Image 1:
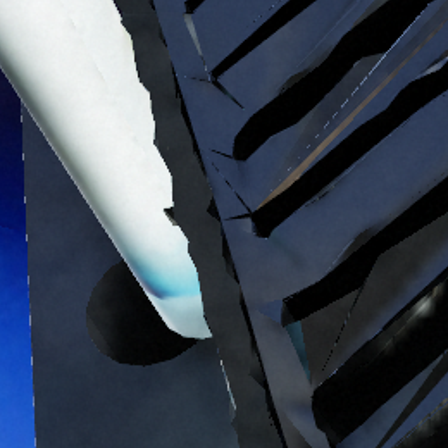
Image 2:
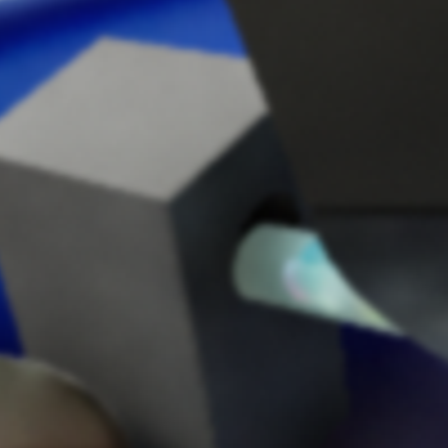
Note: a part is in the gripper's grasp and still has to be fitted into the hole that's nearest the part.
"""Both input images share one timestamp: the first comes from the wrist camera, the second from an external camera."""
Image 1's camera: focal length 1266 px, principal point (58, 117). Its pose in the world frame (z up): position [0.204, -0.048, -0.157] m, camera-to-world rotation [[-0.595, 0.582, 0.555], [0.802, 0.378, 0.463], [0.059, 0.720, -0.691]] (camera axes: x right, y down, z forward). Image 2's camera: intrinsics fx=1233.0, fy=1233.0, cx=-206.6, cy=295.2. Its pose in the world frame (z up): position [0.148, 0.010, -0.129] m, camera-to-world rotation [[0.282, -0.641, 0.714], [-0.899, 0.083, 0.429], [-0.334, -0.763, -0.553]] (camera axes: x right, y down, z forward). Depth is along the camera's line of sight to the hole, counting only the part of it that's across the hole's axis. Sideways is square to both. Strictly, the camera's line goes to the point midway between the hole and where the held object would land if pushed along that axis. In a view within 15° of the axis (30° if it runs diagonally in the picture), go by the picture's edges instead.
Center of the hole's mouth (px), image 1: (150, 304)
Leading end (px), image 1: (204, 294)
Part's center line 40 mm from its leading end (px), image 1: (48, 21)
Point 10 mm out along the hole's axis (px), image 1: (116, 245)
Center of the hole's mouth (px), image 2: (268, 244)
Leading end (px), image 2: (258, 261)
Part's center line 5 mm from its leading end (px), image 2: (296, 269)
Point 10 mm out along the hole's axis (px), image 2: (345, 264)
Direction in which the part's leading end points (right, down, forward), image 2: [-0.58, -0.21, 0.79]
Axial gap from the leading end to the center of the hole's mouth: 2.7 mm
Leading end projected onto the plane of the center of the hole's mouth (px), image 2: (237, 256)
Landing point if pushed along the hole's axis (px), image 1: (212, 309)
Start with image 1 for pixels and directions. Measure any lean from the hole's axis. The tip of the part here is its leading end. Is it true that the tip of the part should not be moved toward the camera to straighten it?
No
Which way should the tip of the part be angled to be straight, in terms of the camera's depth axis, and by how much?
Toward the camera, 5°
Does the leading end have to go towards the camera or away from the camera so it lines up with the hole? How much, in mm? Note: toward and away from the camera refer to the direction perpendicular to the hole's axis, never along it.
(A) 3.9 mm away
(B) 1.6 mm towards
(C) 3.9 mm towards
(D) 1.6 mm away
A
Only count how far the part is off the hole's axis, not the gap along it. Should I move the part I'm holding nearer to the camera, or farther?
I should move it farther.
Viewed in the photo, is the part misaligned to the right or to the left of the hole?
Right
